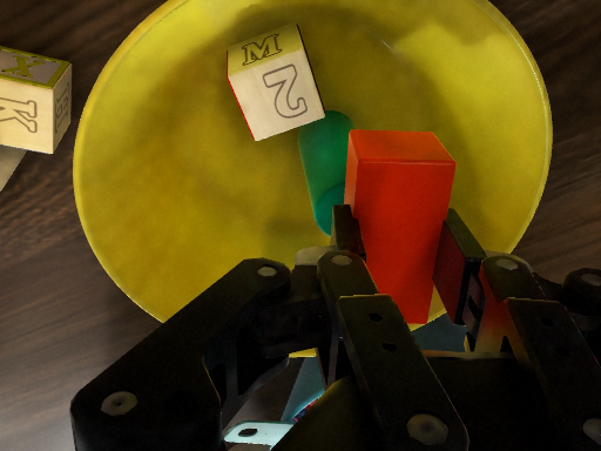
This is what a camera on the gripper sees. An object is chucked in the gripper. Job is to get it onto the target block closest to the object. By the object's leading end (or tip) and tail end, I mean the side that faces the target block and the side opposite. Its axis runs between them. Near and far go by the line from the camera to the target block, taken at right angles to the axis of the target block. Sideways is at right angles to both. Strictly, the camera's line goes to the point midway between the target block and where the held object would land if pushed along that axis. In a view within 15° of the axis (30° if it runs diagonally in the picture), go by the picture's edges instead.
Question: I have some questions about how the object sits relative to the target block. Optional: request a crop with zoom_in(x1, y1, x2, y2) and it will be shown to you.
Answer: zoom_in(250, 100, 480, 330)
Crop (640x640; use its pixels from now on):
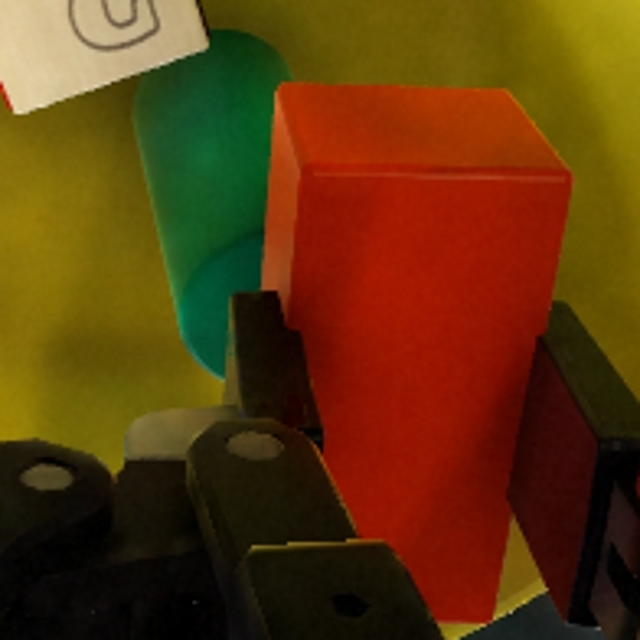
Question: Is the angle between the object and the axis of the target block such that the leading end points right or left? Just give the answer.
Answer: Right
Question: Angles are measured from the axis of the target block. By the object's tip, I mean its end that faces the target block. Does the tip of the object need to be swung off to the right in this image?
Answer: No.
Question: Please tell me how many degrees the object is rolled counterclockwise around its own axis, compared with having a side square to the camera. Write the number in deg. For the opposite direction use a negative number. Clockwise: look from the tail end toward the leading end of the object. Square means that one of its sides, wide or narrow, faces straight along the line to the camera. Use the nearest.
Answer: -22
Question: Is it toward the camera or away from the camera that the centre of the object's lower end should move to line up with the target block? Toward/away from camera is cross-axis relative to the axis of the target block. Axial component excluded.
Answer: Away
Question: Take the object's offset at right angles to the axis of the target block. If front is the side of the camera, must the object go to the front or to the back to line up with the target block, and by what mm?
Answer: To the back, 3.0 mm.
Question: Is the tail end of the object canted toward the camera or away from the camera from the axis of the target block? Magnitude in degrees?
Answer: 12° toward
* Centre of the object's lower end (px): (367, 302)
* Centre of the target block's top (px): (280, 312)
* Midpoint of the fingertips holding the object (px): (385, 374)
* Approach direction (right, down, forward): [-0.11, -0.61, 0.79]
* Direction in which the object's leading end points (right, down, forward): [0.00, -0.47, 0.89]
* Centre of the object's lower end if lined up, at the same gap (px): (292, 348)
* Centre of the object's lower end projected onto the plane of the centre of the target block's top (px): (353, 267)
